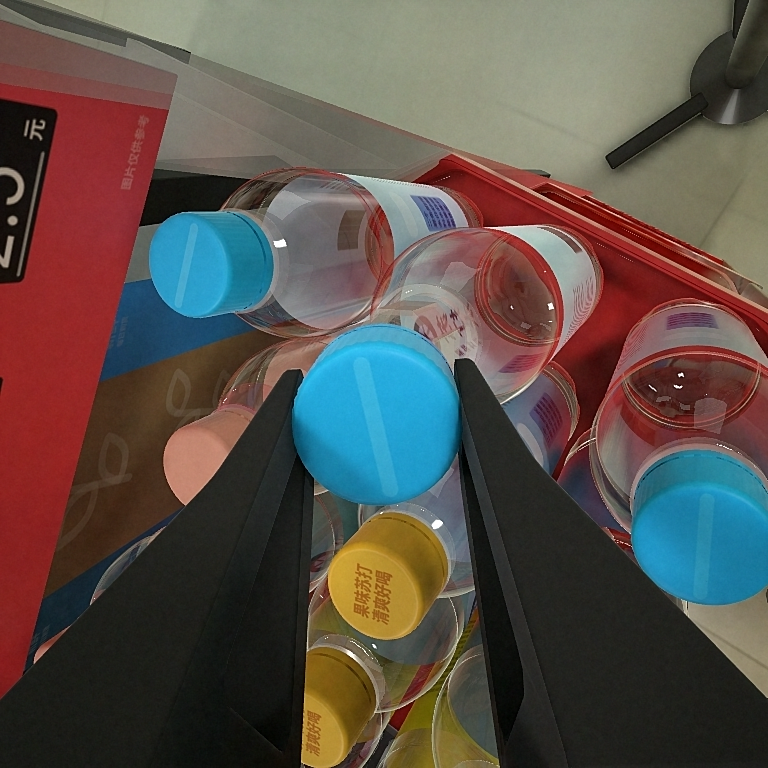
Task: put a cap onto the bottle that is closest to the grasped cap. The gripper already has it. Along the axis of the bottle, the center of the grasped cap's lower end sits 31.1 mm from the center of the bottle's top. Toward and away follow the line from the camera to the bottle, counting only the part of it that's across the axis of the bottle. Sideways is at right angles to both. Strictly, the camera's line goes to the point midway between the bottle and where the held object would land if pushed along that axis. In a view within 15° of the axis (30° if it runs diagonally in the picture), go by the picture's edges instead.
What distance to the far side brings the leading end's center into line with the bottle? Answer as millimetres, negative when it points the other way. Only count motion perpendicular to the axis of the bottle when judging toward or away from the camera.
8.3

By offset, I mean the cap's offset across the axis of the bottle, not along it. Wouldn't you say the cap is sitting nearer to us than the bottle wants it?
Yes

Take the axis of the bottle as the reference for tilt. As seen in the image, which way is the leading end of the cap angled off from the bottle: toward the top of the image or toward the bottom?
top

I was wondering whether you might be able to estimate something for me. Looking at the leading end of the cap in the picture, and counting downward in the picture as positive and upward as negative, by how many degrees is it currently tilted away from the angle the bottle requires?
-10°

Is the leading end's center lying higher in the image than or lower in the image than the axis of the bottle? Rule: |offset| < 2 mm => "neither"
Lower

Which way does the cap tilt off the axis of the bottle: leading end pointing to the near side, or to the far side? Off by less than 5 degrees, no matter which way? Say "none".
Far side

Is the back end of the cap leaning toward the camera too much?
Yes

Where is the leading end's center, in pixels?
[381, 398]

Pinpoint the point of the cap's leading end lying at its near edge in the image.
[445, 358]

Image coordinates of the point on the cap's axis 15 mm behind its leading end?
[377, 419]

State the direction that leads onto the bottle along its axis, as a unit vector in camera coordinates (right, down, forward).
[0.41, -0.24, 0.88]

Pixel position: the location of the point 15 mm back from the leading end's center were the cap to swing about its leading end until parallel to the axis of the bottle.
[346, 419]

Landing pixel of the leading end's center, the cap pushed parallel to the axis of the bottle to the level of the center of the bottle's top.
[435, 365]

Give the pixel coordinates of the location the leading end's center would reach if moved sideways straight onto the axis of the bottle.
[333, 384]
